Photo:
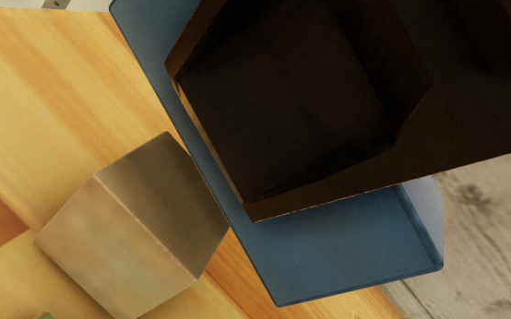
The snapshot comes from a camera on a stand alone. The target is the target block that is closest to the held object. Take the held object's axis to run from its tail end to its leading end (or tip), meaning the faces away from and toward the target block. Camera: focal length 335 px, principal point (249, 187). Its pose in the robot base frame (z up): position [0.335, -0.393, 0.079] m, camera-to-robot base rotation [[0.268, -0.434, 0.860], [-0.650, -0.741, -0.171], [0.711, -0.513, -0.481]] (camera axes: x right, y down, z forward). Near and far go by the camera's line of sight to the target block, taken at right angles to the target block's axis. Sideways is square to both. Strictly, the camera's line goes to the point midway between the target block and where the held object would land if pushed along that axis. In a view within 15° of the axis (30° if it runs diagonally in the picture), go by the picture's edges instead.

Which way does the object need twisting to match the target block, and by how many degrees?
Counterclockwise, 13°

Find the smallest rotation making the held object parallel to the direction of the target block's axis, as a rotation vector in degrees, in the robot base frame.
[-5, 7, 0]

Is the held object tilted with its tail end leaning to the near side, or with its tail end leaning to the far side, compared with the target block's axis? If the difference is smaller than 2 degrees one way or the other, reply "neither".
Near side

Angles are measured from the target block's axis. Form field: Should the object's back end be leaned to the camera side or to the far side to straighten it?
The back end should be leaned 6° to the far side.

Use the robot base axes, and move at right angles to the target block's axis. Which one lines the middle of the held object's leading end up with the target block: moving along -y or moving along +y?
-y

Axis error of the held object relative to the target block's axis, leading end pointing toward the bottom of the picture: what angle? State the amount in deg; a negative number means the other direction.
-6

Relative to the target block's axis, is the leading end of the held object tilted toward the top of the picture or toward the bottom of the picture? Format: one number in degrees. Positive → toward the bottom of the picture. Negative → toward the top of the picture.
-6

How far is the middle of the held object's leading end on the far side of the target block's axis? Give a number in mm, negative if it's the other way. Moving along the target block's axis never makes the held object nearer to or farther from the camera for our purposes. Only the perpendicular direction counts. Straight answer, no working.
1.2

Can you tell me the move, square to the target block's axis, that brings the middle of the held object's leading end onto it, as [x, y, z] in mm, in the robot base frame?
[-1.2, -1.1, 0.0]

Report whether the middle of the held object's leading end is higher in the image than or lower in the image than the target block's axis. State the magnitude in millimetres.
1.1 mm higher

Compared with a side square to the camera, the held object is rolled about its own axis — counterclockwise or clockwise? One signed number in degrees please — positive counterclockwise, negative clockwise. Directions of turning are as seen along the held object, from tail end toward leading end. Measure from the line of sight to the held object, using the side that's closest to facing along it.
-7

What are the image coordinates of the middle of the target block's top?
(181, 195)

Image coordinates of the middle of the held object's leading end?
(233, 146)

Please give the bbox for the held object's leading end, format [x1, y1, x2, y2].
[103, 7, 322, 311]

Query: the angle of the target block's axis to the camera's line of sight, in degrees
51

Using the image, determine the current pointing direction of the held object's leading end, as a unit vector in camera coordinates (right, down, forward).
[-0.73, 0.39, 0.56]

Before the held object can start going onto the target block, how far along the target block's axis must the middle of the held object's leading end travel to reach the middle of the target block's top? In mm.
18.0 mm

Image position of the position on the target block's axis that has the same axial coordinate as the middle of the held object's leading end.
(234, 151)

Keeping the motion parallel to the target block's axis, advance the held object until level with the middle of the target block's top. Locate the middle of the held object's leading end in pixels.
(180, 189)
